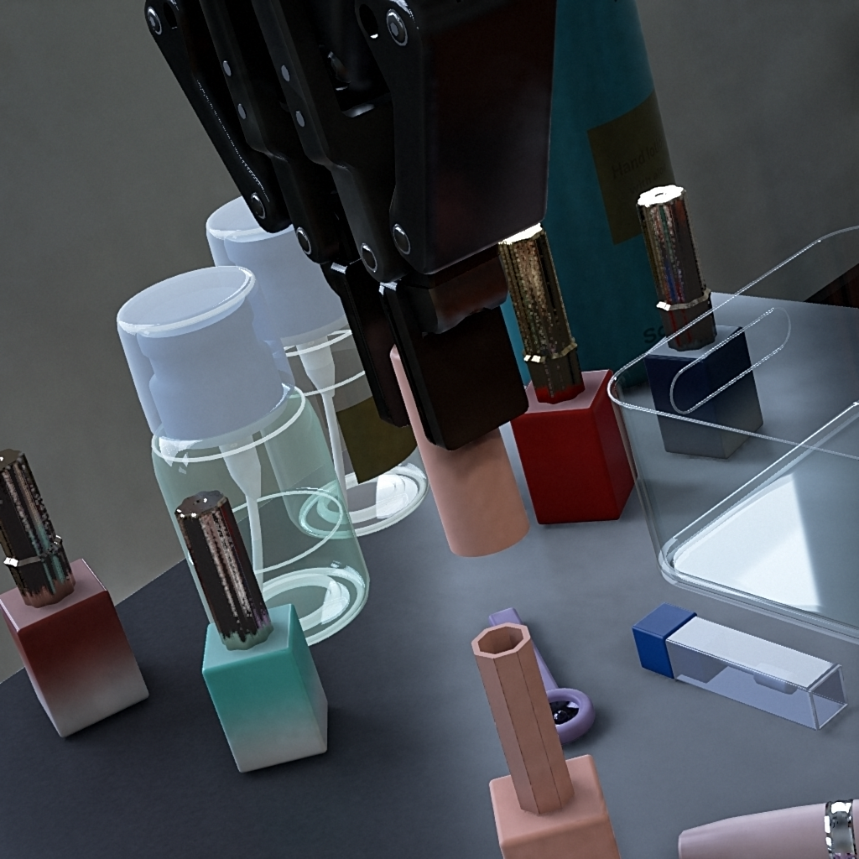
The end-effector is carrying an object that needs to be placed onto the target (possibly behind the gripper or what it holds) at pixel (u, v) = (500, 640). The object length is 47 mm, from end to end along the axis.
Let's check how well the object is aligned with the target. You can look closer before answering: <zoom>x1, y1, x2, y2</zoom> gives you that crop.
<zoom>370, 420, 670, 720</zoom>
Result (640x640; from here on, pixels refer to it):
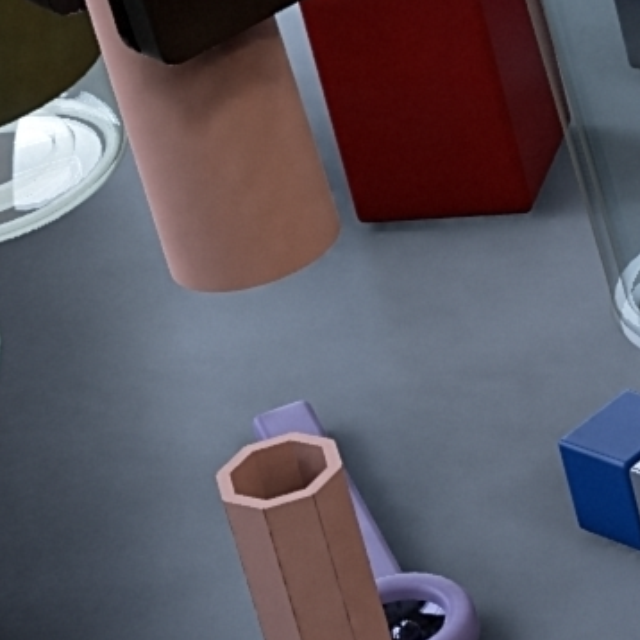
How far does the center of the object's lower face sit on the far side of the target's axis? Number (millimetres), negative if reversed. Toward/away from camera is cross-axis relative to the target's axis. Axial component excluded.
1.5
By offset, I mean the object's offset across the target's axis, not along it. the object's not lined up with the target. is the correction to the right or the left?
to the left
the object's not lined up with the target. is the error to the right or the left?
to the right
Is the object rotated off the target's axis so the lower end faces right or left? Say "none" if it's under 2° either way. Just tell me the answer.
none
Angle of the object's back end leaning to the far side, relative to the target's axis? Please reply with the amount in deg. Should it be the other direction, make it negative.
3.3
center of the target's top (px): (278, 469)
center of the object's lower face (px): (255, 247)
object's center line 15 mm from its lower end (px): (214, 116)
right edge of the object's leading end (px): (340, 220)
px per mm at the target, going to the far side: 5.1
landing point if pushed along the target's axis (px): (314, 451)
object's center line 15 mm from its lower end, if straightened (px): (218, 119)
